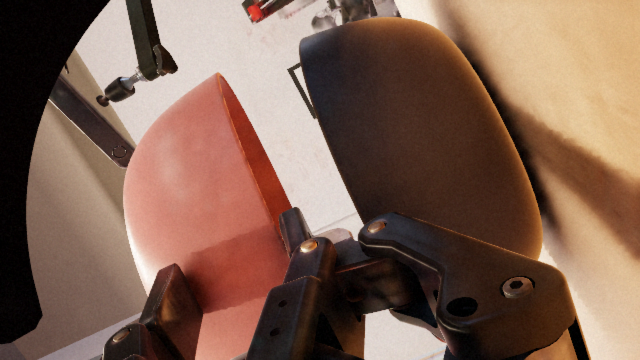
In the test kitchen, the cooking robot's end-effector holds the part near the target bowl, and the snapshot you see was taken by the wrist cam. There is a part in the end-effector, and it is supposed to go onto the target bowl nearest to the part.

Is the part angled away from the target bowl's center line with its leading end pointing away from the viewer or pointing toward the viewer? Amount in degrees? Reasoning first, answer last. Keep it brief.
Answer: Leading end at x=292, y=225
50 mm back along its center line: x=204, y=265
If it were straight, that would be at x=213, y=262
The difference has a component of 13.2 px toward the viewer
At about 0.97 px/mm, that's 13.2 / 0.97 = 13.6 mm
Its back end leans asin(13.6 / 50) = 16° that way, so its leading end points away from the viewer
Answer: Away, 16 degrees
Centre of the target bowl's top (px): x=379, y=184
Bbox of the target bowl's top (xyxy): [298, 39, 449, 343]
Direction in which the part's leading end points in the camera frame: [0.91, -0.41, 0.03]
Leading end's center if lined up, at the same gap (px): x=303, y=220
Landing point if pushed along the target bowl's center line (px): x=374, y=187
